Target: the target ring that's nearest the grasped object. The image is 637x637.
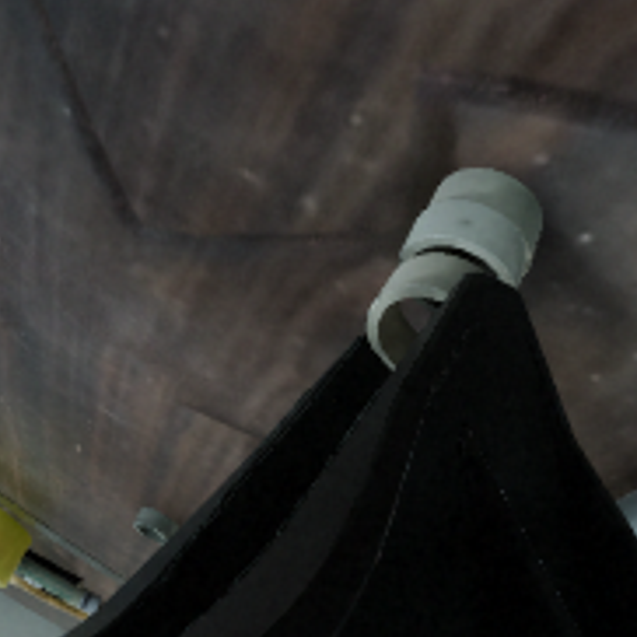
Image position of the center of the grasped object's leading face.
(446, 306)
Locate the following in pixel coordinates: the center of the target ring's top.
(454, 282)
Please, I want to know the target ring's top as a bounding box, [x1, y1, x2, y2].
[396, 236, 514, 324]
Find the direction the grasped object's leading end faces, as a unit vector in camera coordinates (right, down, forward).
[0.27, -0.52, 0.81]
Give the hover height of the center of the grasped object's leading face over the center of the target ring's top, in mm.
3.8 mm
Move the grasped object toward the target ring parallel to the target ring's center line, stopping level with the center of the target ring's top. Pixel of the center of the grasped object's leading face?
(452, 290)
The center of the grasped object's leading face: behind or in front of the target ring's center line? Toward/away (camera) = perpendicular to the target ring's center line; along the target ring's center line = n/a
behind
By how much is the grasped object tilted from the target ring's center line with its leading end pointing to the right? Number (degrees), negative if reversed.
4
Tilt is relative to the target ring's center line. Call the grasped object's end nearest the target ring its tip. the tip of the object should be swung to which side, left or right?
left
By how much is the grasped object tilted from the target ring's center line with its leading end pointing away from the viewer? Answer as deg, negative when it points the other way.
13
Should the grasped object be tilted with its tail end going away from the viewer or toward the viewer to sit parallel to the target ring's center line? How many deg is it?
away, 13°
